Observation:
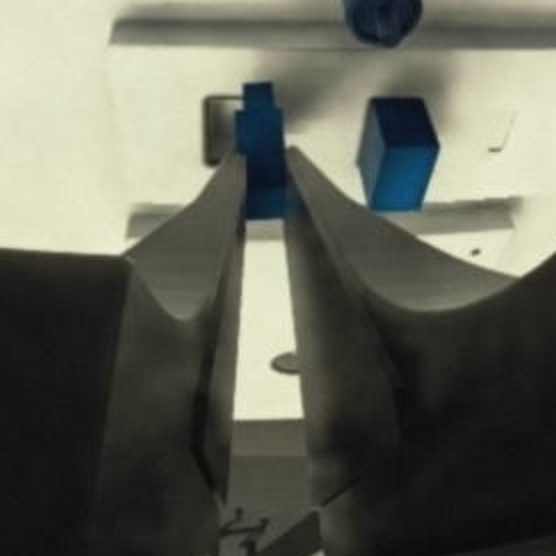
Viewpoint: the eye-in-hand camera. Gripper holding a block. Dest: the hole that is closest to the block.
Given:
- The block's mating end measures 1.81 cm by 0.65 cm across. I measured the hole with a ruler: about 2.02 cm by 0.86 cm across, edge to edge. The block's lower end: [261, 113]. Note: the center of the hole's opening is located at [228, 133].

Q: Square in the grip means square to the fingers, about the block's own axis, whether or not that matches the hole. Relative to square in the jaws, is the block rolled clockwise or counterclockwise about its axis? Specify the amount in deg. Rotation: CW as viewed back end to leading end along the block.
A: 6° counterclockwise
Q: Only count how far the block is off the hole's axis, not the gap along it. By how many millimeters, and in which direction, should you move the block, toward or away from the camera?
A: 6 mm away from the camera
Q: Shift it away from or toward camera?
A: Away
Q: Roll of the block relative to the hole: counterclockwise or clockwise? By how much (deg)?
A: 8° counterclockwise
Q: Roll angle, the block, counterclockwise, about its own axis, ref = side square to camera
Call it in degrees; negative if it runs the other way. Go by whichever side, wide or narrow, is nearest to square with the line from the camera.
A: 3
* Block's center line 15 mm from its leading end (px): [263, 163]
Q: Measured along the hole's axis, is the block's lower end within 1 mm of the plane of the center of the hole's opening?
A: Yes
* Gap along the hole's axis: 0 mm
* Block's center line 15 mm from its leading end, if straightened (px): [264, 163]
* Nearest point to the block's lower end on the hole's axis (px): [228, 135]
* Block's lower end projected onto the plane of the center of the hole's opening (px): [261, 112]
